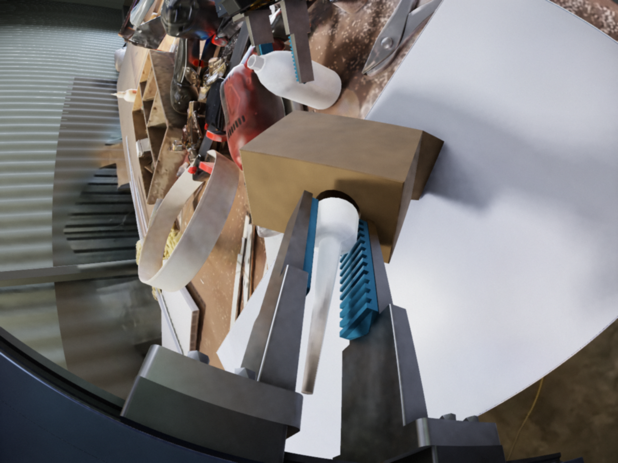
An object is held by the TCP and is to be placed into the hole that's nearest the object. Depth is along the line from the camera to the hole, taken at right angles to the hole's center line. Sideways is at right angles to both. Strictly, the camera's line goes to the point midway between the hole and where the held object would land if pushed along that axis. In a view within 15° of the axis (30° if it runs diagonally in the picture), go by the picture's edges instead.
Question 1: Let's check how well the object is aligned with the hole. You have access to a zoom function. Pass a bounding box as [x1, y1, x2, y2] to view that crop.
[180, 120, 450, 390]
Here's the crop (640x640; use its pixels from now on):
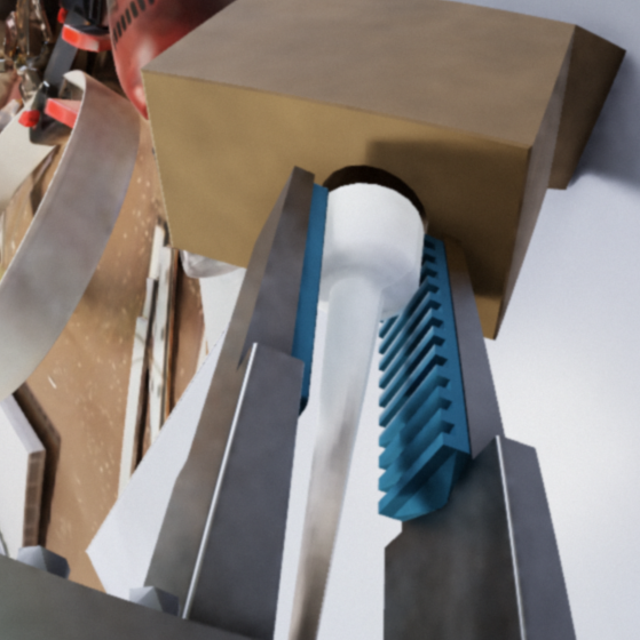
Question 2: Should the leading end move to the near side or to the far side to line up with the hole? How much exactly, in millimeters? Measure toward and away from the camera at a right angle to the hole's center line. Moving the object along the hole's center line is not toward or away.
Far side, 3.6 mm
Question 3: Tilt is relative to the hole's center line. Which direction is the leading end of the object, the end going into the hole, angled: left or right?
left
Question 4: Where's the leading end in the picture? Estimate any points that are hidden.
x=366, y=227
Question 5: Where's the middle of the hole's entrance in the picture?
x=372, y=215
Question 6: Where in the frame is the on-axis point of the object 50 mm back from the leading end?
x=326, y=492
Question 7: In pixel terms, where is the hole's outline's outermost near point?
x=396, y=176
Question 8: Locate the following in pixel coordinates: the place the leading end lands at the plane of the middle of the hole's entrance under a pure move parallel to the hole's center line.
x=381, y=203
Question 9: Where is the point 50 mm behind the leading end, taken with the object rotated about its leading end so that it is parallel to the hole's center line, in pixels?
x=221, y=455
